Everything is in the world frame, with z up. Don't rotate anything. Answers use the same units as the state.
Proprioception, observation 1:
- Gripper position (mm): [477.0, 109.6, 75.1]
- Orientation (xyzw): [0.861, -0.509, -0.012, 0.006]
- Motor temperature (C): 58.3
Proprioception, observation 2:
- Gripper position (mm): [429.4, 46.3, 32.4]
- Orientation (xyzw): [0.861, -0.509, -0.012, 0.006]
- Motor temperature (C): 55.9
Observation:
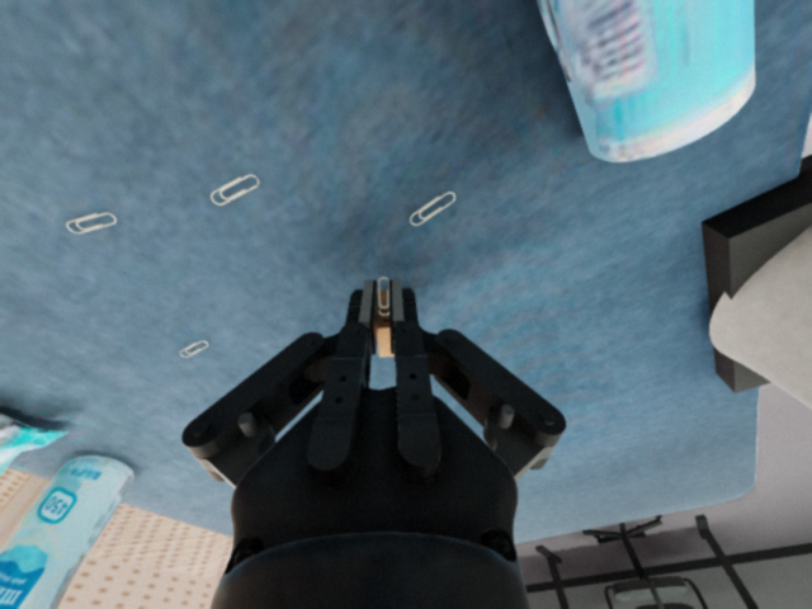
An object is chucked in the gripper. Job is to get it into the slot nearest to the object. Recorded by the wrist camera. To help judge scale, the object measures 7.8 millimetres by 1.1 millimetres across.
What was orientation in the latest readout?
[0.861, -0.509, -0.012, 0.006]

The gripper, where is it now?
[429.4, 46.3, 32.4]

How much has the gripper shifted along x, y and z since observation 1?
[-47.6, -63.3, -42.7]
